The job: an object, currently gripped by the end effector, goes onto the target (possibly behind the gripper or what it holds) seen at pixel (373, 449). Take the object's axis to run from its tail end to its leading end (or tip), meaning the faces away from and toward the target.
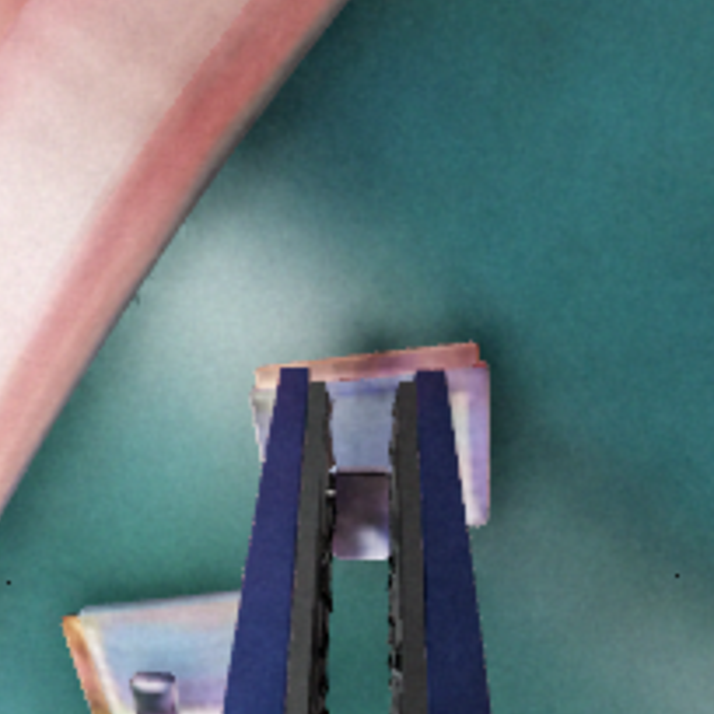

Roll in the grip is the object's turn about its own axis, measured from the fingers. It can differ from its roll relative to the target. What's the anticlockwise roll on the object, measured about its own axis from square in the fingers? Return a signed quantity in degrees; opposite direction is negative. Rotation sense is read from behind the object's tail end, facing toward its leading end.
0
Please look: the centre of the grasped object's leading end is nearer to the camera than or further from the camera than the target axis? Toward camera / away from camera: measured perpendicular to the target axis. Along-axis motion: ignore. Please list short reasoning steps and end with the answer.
Leading end at (361, 510), target at (373, 449)
Gap along the axis ≈ 15.4 mm
Pushed straight on, it lands at (362, 475)
Its miss has a component of 26.1 px further from the camera
Scale that way ≈ 5.82 px/mm
Offset = 26.1 / 5.82 = 4.5 mm
Answer: further
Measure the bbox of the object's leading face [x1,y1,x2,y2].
[332, 465, 392, 552]
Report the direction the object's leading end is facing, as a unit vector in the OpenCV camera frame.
[0.01, -0.29, 0.96]
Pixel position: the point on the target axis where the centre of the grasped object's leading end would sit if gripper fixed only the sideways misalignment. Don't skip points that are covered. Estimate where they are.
(374, 481)
